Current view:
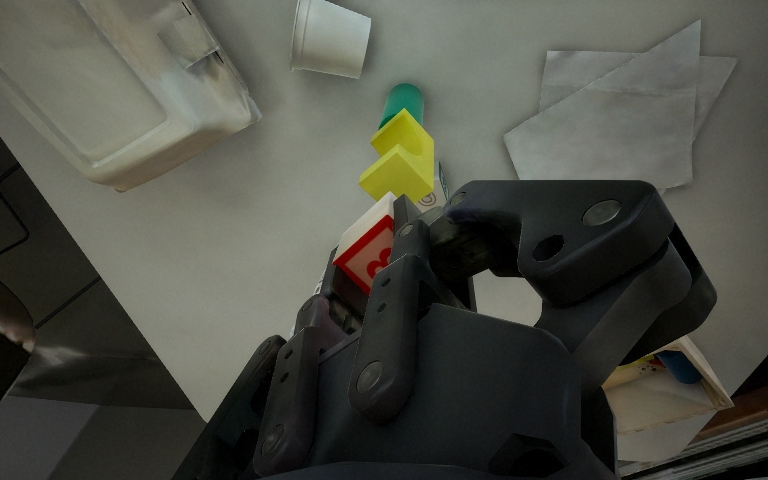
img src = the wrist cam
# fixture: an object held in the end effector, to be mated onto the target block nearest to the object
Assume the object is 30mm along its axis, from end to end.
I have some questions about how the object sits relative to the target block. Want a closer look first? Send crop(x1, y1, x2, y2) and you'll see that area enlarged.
crop(250, 100, 480, 330)
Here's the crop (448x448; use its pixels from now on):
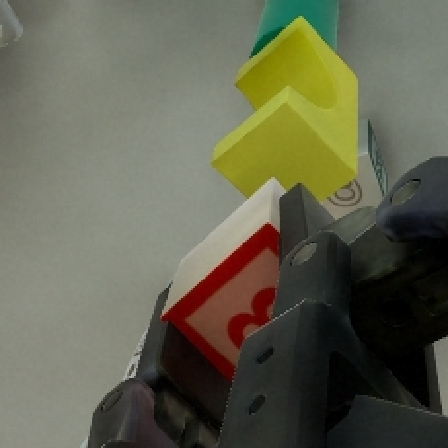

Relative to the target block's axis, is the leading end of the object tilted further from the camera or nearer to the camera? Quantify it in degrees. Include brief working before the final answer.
Leading end at (270, 264)
30 mm back along its center line: (265, 323)
If it were straight, that would be at (257, 355)
The difference has a component of 29.1 px nearer to the camera
At about 3.61 px/mm, that's 29.1 / 3.61 = 8.1 mm
Its tail end leans asin(8.1 / 30) = 16° that way, so its leading end points further from the camera
Answer: Further, 16°

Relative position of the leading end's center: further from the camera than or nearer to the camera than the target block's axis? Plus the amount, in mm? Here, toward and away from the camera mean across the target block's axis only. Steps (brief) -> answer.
Leading end at (270, 264), target block at (283, 169)
Gap along the axis ≈ 38.9 mm
Pushed straight on, it lands at (283, 176)
Its miss has a component of 6.2 px further from the camera
Scale that way ≈ 3.17 px/mm
Offset = 6.2 / 3.17 = 2.0 mm
Answer: Further, 2.0 mm

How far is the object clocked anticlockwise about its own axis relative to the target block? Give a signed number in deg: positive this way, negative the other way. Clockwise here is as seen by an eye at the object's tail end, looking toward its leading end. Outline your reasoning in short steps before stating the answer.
Across its leading end, its midline runs from (224, 219) to (314, 306)
Matched to the target block, that would run from (226, 218) to (313, 307)
So it's rolled about 1° anticlockwise
Answer: 1

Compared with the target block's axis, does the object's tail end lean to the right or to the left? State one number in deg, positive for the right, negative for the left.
1

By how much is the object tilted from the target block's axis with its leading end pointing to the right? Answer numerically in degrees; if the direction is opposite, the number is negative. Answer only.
-1

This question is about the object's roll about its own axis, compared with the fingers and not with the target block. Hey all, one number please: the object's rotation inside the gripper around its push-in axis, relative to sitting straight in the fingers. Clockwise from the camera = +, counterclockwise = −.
-3°

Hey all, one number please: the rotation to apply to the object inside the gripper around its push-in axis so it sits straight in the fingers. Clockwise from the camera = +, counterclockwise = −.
3°

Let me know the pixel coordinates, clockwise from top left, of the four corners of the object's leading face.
(179, 260), (272, 175), (362, 267), (268, 344)

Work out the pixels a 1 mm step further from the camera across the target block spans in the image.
3.2

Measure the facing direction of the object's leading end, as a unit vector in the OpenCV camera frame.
[0.04, -0.40, 0.92]

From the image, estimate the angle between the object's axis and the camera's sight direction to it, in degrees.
23°

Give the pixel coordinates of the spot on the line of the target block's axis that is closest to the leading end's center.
(270, 257)
